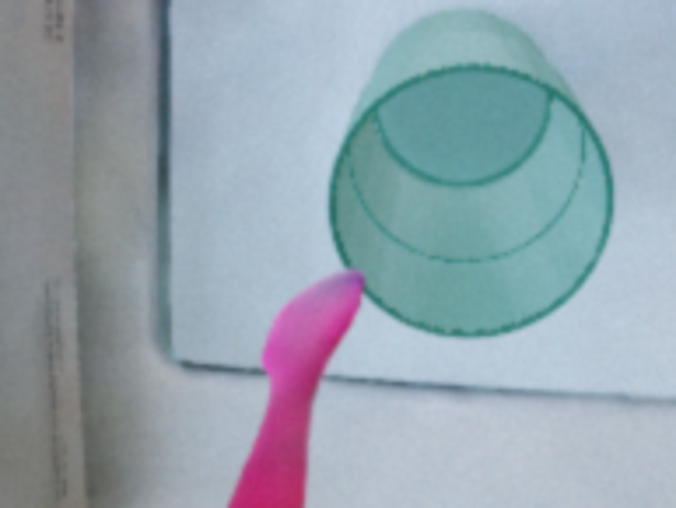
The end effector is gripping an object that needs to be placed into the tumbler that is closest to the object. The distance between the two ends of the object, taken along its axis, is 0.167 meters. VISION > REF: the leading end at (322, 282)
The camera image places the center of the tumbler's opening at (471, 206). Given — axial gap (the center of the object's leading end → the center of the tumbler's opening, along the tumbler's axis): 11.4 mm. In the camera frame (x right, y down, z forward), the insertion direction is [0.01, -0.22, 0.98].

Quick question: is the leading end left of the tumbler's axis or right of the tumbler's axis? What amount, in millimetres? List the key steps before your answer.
Leading end at (322, 282), tumbler at (471, 206)
Gap along the axis ≈ 11.4 mm
Pushed straight in, it lands at (327, 268)
Its miss has a component of 134.9 px left
Scale that way ≈ 3.7 px/mm
Offset = 134.9 / 3.7 = 36.5 mm
Answer: 36.5 mm left

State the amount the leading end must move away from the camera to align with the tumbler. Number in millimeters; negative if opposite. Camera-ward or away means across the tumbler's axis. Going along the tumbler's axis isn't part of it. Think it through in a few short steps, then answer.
Leading end at (322, 282), tumbler at (471, 206)
Gap along the axis ≈ 11.4 mm
Pushed straight in, it lands at (327, 268)
Its miss has a component of 80.5 px farther from the camera
Scale that way ≈ 3.5 px/mm
Offset = 80.5 / 3.5 = 23.0 mm
Answer: -23.0

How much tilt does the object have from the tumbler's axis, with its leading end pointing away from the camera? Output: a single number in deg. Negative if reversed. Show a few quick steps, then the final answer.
If it were straight, the object would be seen about 21° from end-on
It's seen about 21° from end-on
Its back end leans 21 - 21 = 0°
Answer: 0
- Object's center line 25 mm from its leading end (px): (313, 317)
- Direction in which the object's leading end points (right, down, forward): [0.00, -0.21, 0.98]
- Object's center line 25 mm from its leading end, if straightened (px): (312, 318)
